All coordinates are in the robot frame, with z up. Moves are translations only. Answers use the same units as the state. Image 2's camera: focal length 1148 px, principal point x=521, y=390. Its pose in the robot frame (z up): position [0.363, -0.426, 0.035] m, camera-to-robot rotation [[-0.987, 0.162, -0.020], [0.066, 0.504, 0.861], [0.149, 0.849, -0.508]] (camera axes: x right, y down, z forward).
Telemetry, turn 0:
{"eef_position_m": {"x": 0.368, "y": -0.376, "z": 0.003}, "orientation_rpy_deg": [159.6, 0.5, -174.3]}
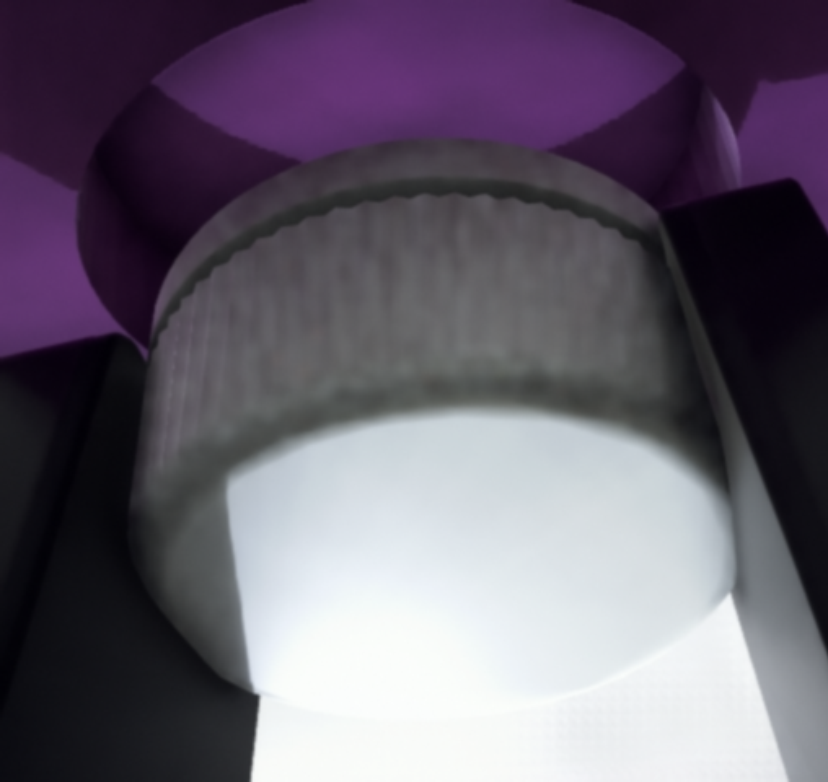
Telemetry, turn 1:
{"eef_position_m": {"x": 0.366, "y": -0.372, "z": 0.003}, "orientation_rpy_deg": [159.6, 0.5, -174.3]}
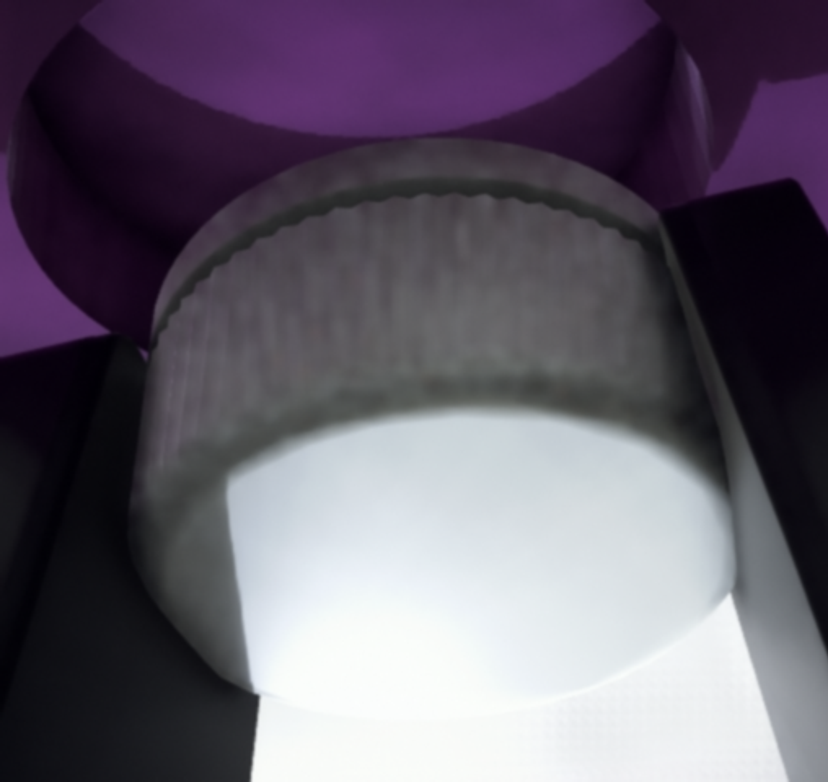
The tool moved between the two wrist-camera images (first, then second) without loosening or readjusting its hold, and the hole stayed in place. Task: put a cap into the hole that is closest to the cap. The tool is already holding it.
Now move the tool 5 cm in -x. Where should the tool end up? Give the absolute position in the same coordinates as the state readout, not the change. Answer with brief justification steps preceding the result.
Now at {"x": 0.366, "y": -0.372, "z": 0.003}
Move by {"x": -0.050, "y": 0.000, "z": 0.000}
x: 0.366 - 0.050 = 0.316
y: -0.372 + 0.000 = -0.372
z: 0.003 + 0.000 = 0.003
So: {"x": 0.316, "y": -0.372, "z": 0.003}
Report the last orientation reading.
[159.6, 0.5, -174.3]
